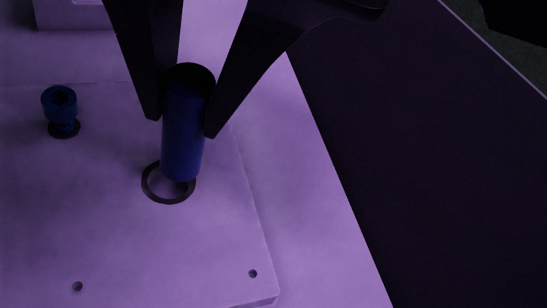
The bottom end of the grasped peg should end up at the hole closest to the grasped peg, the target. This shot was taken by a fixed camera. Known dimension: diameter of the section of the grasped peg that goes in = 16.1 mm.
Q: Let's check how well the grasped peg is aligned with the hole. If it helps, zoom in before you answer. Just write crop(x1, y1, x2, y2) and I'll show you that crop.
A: crop(90, 60, 270, 240)
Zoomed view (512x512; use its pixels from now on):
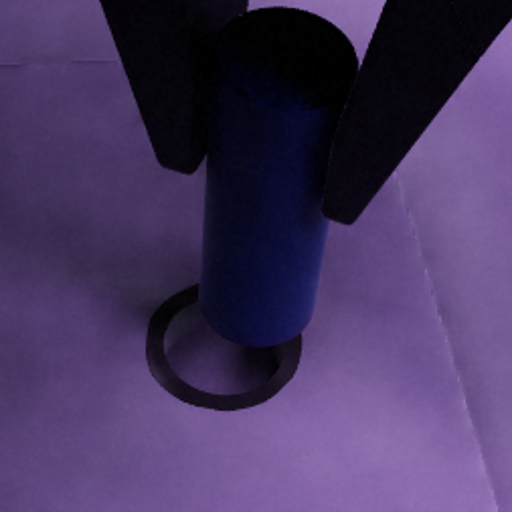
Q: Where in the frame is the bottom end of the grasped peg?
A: (257, 301)
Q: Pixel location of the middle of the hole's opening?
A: (225, 342)
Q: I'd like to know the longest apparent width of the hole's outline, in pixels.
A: 122
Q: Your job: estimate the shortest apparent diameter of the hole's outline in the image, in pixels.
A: 101
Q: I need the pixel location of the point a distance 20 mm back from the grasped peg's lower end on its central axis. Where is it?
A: (267, 214)
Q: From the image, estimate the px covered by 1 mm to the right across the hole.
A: 7.1
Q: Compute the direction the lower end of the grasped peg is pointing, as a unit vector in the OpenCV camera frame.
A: [-0.22, 0.58, 0.79]
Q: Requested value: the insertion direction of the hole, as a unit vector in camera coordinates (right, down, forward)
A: [-0.24, 0.57, 0.79]
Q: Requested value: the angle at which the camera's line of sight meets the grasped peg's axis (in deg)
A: 34.2
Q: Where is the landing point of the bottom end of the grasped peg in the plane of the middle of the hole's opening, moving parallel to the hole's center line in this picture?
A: (252, 329)
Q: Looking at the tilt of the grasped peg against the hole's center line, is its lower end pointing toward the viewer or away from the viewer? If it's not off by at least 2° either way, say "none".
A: none
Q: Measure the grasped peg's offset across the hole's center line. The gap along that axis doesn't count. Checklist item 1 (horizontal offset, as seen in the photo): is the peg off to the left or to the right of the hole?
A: Right
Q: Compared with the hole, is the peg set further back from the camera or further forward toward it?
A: Further back
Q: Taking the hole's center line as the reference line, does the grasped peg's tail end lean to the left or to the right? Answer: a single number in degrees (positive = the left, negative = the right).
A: 1.3
